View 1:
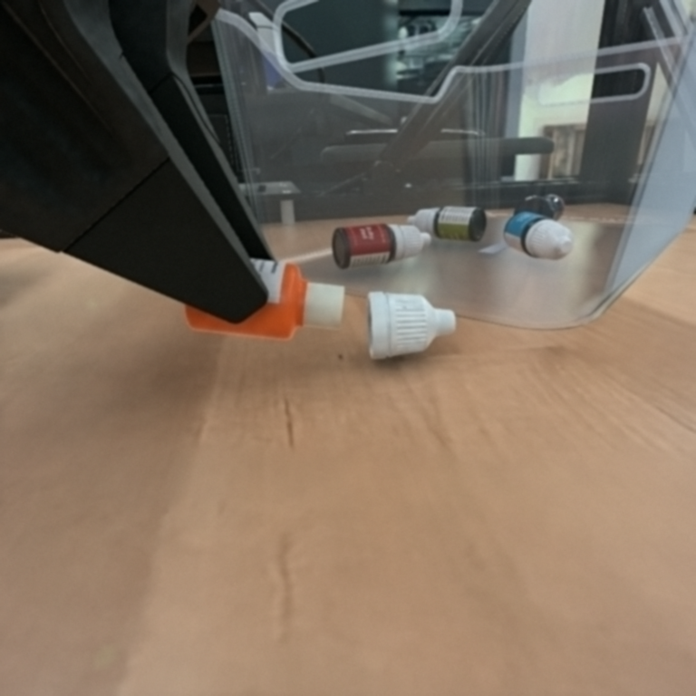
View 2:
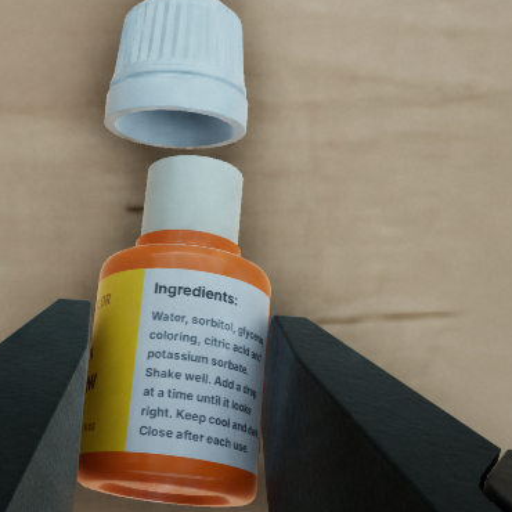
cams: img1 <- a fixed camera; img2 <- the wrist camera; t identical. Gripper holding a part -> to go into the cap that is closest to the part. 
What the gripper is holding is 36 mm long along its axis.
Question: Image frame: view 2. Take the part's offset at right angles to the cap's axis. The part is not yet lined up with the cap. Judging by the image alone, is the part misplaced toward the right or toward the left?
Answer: Toward the right
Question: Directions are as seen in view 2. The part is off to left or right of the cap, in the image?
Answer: Right
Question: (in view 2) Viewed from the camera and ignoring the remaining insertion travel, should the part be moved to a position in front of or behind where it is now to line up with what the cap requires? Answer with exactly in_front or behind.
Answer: behind
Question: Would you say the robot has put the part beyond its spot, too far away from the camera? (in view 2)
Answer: No
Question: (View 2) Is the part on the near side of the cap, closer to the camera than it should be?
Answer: Yes
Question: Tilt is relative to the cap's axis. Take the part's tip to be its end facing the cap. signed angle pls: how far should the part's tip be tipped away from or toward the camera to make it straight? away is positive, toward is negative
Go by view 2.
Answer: -9°
